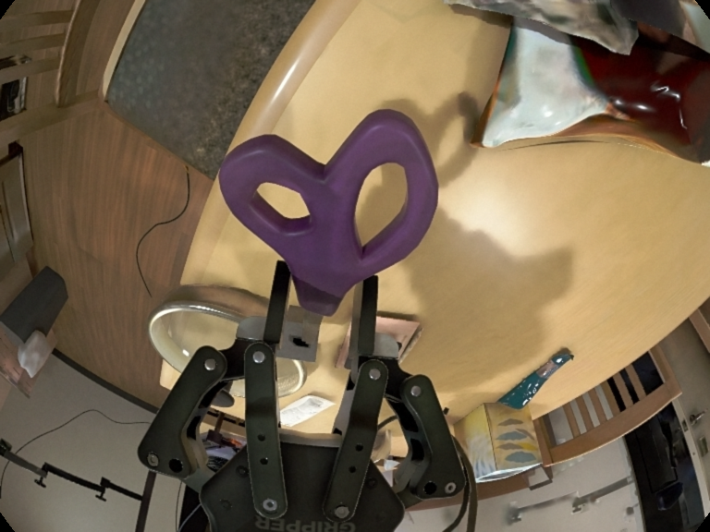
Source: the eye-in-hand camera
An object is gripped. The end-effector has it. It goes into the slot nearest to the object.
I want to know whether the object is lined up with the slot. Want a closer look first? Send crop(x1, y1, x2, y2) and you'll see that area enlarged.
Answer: crop(270, 280, 370, 380)
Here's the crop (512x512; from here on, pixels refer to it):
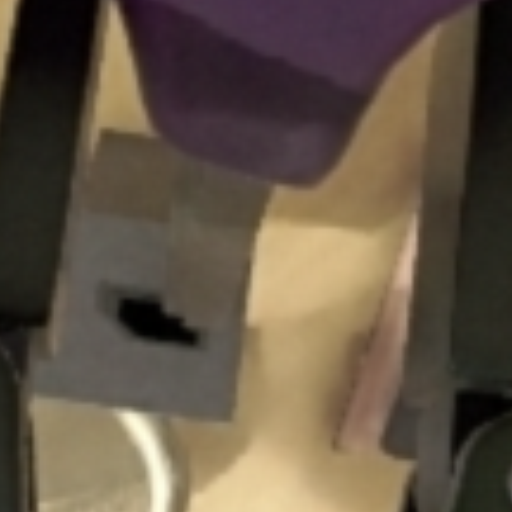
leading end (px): (194, 319)
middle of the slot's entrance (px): (151, 316)
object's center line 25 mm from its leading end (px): (203, 262)
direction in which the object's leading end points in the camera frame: [-0.19, 0.53, 0.83]
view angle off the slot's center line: 4 degrees
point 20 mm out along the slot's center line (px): (144, 309)

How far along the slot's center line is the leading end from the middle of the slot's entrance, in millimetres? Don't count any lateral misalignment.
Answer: Unclear when looking along the axis: probably 0 to 10 mm. A side view would help.
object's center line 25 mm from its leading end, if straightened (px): (190, 311)
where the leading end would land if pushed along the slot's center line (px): (195, 321)

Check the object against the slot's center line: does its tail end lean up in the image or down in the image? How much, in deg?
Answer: 15 degrees up

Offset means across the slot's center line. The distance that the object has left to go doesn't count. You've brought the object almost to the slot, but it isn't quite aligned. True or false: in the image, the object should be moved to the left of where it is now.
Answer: True

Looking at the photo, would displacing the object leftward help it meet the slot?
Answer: Yes

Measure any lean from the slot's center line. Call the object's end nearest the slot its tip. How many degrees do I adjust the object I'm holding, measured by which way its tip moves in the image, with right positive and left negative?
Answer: 4°

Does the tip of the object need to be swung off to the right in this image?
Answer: Yes.
